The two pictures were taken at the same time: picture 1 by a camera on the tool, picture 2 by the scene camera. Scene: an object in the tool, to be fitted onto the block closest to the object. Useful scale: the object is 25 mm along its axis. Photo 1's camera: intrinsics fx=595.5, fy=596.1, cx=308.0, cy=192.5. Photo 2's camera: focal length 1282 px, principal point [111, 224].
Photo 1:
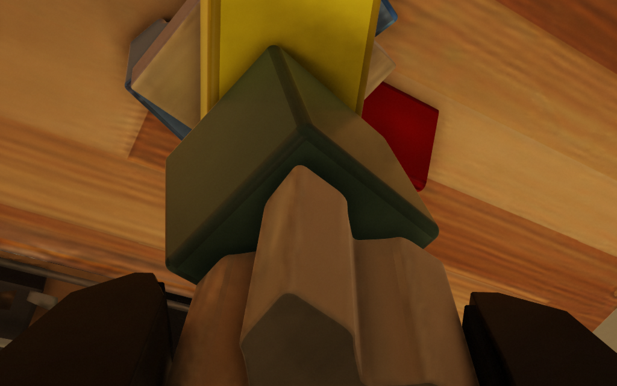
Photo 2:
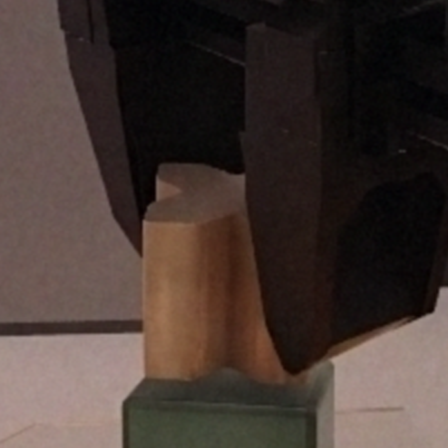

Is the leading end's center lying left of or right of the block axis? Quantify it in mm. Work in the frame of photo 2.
0 mm

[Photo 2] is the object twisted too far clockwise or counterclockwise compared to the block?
counterclockwise

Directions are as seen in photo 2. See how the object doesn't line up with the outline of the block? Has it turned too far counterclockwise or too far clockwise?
counterclockwise

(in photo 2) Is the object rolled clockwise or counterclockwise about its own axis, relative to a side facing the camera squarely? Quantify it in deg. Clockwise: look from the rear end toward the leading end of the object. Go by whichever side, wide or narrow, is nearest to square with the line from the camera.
clockwise, 2°

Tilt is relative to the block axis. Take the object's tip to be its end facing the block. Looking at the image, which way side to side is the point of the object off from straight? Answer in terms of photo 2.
Left

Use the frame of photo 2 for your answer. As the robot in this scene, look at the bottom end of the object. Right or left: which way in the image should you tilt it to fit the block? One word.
right

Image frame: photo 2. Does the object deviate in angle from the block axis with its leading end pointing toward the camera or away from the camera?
away

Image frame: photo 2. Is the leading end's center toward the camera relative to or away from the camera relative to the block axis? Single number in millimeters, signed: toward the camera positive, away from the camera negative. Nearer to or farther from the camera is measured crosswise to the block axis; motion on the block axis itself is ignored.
0
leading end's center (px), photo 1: [316, 276]
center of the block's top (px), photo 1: [308, 253]
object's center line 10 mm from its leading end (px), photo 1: [315, 326]
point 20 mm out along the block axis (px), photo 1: [341, 364]
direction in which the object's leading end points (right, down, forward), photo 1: [0.03, -0.47, 0.88]
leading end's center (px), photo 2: [230, 343]
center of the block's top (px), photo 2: [232, 376]
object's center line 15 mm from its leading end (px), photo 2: [232, 255]
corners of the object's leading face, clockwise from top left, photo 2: [159, 304], [310, 311], [311, 387], [142, 378]
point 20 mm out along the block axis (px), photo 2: [231, 249]
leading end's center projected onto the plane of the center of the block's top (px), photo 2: [231, 376]
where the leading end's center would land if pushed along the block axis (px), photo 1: [309, 251]

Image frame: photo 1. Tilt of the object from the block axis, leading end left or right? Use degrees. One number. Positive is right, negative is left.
11

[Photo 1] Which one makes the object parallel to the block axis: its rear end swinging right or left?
right
